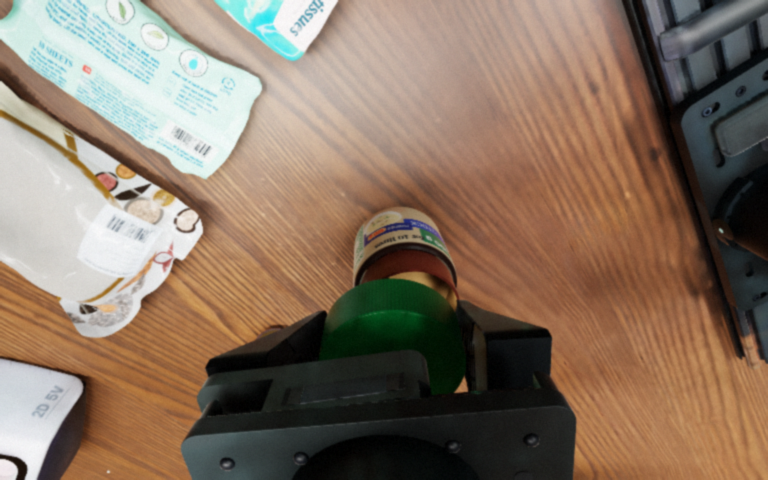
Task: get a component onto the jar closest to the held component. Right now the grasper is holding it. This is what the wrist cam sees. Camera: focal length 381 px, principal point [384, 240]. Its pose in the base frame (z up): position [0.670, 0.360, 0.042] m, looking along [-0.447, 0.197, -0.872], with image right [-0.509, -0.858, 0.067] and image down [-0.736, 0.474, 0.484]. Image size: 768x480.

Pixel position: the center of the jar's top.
[410, 311]
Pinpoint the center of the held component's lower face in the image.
[391, 334]
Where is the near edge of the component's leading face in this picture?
[381, 278]
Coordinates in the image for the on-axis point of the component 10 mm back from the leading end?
[391, 348]
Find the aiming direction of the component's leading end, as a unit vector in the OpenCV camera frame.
[0.00, -0.48, 0.88]
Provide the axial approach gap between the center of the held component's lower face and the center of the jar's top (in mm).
30 mm
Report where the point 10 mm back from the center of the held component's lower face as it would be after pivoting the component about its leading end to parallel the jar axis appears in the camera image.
[393, 348]
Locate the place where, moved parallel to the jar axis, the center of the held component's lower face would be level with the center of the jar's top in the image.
[387, 297]
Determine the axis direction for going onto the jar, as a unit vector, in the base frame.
[0.00, 0.00, -1.00]
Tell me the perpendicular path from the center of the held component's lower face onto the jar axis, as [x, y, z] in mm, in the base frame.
[-16.6, -6.5, 0.0]
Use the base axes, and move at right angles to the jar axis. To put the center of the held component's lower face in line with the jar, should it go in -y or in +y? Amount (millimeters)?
-y, 6 mm
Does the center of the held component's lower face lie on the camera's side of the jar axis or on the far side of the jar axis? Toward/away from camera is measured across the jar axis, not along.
camera's side
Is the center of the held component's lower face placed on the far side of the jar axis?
no
